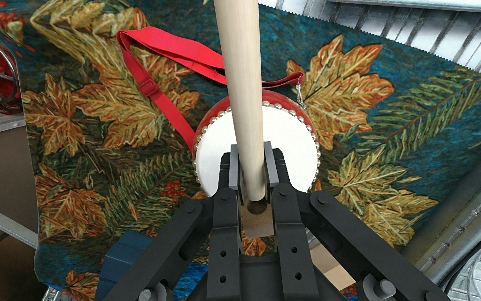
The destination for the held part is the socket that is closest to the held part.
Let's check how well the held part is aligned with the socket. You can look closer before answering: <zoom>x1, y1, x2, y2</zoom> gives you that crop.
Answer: <zoom>210, 150, 310, 250</zoom>
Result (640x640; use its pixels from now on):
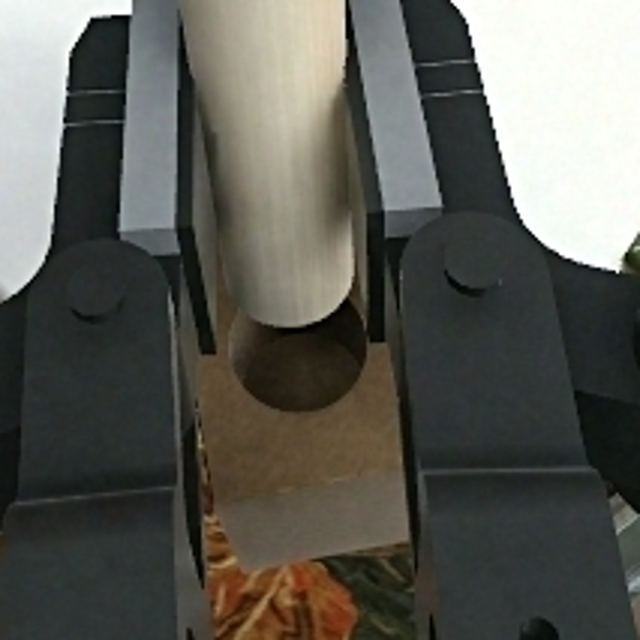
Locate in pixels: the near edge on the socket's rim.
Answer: [307, 412]
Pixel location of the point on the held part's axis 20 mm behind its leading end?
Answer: [278, 165]
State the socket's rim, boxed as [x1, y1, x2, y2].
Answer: [228, 277, 366, 412]
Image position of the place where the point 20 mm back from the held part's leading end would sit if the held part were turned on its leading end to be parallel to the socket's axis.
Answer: [278, 205]
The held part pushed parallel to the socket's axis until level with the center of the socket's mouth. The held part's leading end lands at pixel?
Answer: [299, 348]
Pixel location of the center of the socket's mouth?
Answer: [297, 343]
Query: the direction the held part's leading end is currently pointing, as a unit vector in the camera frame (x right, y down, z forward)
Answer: [0.11, 0.75, 0.65]
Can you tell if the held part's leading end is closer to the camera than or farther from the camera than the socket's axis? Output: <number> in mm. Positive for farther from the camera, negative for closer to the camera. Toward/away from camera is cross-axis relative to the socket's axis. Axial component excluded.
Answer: -0.8
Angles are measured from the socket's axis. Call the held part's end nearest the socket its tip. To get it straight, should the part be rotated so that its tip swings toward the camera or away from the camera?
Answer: Away from the camera
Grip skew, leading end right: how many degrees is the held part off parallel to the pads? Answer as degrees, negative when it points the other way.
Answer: 0.1
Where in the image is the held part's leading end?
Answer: [289, 278]
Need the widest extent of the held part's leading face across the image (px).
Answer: 128
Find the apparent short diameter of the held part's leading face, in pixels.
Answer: 105
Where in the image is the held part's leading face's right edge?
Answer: [352, 271]
